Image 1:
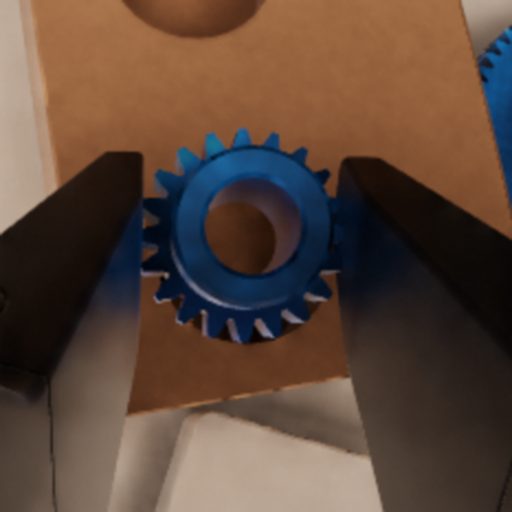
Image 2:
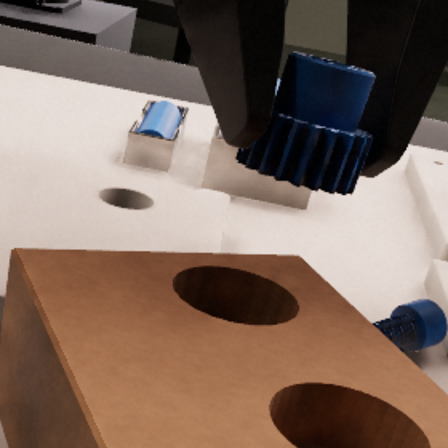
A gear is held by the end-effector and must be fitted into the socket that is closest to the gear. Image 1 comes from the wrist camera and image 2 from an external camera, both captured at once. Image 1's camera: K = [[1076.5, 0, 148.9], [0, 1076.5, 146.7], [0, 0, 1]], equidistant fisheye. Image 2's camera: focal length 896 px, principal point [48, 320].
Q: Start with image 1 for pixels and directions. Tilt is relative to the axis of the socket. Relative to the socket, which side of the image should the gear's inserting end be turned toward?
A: Left
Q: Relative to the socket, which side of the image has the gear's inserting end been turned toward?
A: Right
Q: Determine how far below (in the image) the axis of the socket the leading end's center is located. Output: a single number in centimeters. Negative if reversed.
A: 0.26
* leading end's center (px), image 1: [235, 241]
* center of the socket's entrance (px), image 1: [246, 253]
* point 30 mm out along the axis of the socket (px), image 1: [301, 208]
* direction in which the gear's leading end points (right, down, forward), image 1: [0.00, 0.16, 0.99]
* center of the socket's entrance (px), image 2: [235, 294]
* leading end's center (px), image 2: [293, 175]
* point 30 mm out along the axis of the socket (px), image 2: [274, 143]
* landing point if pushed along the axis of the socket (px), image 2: [262, 290]
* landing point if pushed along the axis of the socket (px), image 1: [202, 272]
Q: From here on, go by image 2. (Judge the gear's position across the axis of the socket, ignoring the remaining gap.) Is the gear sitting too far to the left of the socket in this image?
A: No
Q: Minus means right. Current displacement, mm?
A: -4.7 mm
